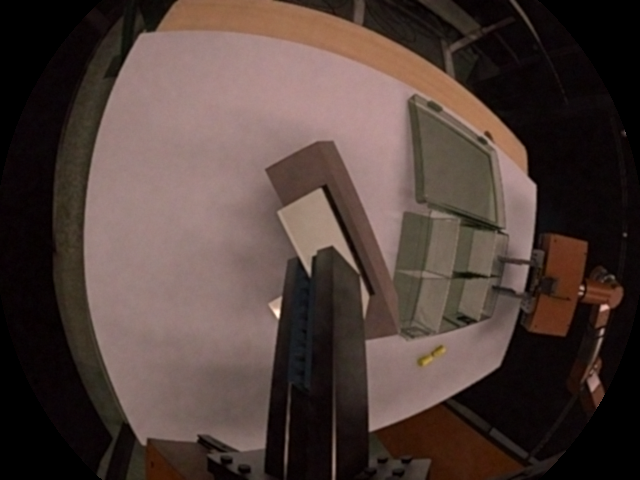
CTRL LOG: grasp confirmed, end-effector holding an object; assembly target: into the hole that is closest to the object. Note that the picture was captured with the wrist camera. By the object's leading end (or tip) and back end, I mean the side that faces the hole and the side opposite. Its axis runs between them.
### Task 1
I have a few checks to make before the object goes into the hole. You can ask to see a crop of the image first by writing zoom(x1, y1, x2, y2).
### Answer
zoom(240, 110, 440, 310)
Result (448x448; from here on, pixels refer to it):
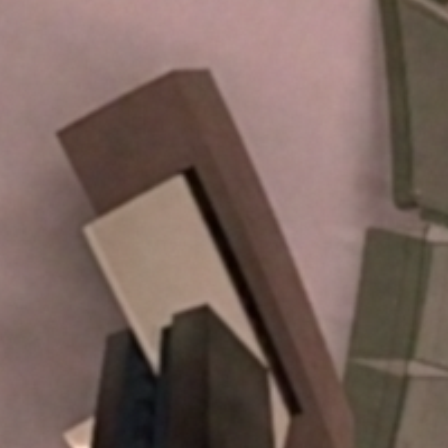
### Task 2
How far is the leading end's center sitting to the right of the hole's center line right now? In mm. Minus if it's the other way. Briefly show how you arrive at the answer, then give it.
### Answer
Leading end at [239, 307], hole at [247, 304]
Gap along the axis ≈ 3.3 mm
Pushed straight in, it lands at [241, 300]
Its miss has a component of 7.4 px left
Scale that way ≈ 4.54 px/mm
Offset = 7.4 / 4.54 = 1.6 mm
Answer: -1.6
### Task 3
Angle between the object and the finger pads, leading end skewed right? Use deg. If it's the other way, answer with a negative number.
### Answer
0
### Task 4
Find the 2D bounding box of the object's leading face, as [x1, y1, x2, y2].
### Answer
[177, 173, 289, 418]
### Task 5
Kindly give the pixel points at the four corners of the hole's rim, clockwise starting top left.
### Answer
[176, 172], [194, 164], [304, 413], [288, 417]
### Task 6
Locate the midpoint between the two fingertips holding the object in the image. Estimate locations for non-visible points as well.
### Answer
[191, 359]
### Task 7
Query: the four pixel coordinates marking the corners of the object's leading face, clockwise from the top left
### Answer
[177, 175], [181, 173], [289, 417], [285, 418]
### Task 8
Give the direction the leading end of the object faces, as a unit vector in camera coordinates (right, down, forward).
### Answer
[0.30, -0.40, 0.87]
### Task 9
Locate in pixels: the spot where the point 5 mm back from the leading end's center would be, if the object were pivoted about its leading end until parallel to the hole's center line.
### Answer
[235, 318]
